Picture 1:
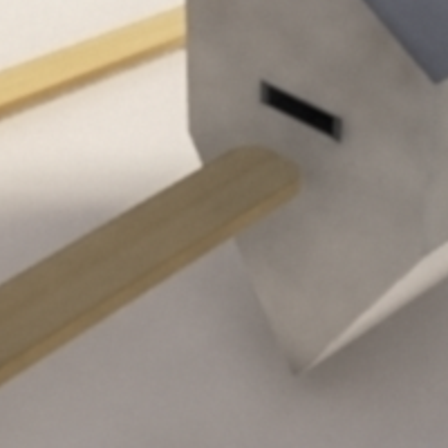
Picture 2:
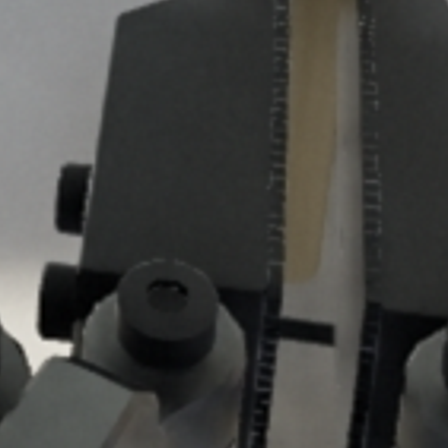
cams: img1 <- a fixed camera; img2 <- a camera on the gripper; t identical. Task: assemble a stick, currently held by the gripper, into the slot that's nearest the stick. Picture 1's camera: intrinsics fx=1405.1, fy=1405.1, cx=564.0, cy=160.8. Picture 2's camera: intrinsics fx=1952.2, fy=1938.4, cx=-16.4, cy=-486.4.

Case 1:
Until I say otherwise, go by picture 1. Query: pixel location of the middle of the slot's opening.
(300, 110)
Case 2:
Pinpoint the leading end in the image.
(281, 161)
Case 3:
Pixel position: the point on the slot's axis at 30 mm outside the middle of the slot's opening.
(56, 226)
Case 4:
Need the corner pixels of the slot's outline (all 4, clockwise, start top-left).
(267, 84), (334, 116), (333, 137), (267, 104)
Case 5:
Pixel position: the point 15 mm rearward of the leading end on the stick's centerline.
(162, 234)
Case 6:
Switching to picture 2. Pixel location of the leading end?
(274, 274)
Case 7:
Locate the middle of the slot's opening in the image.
(316, 332)
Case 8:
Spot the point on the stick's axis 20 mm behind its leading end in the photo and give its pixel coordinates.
(290, 133)
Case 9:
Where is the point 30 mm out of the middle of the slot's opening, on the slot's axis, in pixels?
(343, 143)
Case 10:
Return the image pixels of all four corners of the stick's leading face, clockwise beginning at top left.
(236, 263), (313, 273), (314, 285), (235, 276)
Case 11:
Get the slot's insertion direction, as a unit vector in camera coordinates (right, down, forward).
[0.00, 0.84, 0.54]
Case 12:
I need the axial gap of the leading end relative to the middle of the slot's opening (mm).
8
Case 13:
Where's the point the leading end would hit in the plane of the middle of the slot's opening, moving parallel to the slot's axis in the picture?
(269, 320)
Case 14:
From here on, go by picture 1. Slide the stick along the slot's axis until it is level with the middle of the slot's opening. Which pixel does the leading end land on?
(335, 133)
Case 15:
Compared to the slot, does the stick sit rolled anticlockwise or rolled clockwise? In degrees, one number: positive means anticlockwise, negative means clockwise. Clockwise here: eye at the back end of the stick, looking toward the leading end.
1.5
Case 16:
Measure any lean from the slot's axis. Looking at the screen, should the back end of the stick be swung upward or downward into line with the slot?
upward
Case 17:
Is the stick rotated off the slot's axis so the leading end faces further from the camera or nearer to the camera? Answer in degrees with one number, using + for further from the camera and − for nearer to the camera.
-2.9
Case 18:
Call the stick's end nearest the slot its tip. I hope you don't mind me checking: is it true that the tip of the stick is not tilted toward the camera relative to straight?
No
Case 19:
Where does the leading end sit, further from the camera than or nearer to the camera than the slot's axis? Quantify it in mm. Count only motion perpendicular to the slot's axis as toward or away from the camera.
3 mm nearer
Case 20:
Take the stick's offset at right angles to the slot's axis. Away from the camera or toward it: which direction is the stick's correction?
Away from the camera.
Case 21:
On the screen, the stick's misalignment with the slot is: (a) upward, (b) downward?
(b) downward
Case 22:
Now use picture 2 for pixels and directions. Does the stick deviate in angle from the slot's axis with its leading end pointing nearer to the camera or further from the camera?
nearer
